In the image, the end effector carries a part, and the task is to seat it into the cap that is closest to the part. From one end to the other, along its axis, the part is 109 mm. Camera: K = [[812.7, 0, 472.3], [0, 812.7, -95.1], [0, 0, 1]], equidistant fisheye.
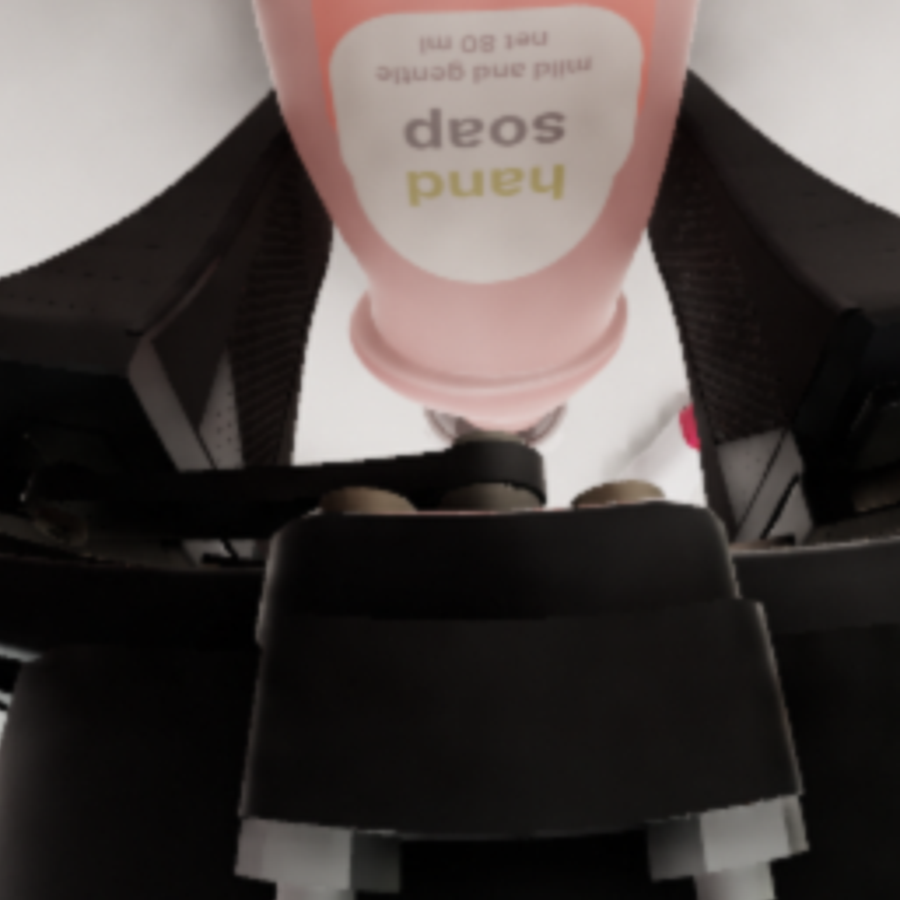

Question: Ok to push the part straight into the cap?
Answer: No. Shift the part 2 mm to the left. Then slide it straight in.

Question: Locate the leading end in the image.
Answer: (503, 391)

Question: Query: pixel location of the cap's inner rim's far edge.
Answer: (495, 348)

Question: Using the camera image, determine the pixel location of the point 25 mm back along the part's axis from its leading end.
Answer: (504, 313)

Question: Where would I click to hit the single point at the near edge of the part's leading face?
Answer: (503, 432)

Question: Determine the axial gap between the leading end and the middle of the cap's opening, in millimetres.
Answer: 3 mm

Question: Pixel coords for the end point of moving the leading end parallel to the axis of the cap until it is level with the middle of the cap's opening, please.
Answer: (503, 401)

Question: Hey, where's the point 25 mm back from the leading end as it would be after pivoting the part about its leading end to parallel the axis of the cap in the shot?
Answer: (504, 312)
